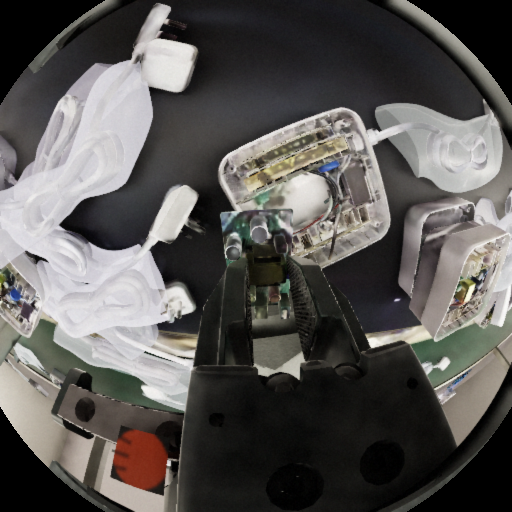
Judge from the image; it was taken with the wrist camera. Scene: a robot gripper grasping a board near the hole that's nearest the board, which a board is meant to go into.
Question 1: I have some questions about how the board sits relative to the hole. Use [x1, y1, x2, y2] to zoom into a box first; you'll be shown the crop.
[170, 180, 350, 360]
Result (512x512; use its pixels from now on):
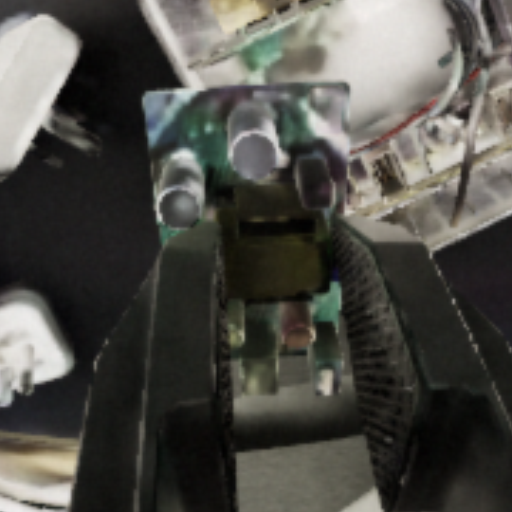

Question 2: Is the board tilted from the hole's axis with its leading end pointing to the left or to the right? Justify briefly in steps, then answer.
Leading end at (259, 377)
50 mm back along its center line: (252, 165)
If it were straight, that would be at (207, 163)
The difference has a component of 43.3 px to the right
At about 5.94 px/mm, that's 43.3 / 5.94 = 7.3 mm
Its rear end leans asin(7.3 / 50) = 8° that way, so its leading end points to the left
=> left

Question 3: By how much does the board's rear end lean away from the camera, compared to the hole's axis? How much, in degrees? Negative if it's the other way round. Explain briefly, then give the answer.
If it were straight, the board would be seen about 47° from end-on
It's seen about 44° from end-on
Its rear end leans 47 - 44 = 3° nearer to the camera, so its leading end points further from the camera
=> -3

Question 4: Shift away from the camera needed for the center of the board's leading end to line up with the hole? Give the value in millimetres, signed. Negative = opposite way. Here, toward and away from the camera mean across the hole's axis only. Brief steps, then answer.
Leading end at (259, 377), hole at (284, 416)
Gap along the axis ≈ 9.4 mm
Pushed straight in, it lands at (267, 406)
Its miss has a component of 13.7 px further from the camera
Scale that way ≈ 3.2 px/mm
Offset = 13.7 / 3.2 = 4.3 mm
=> -4.3
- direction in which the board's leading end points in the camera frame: [0.04, 0.86, 0.51]
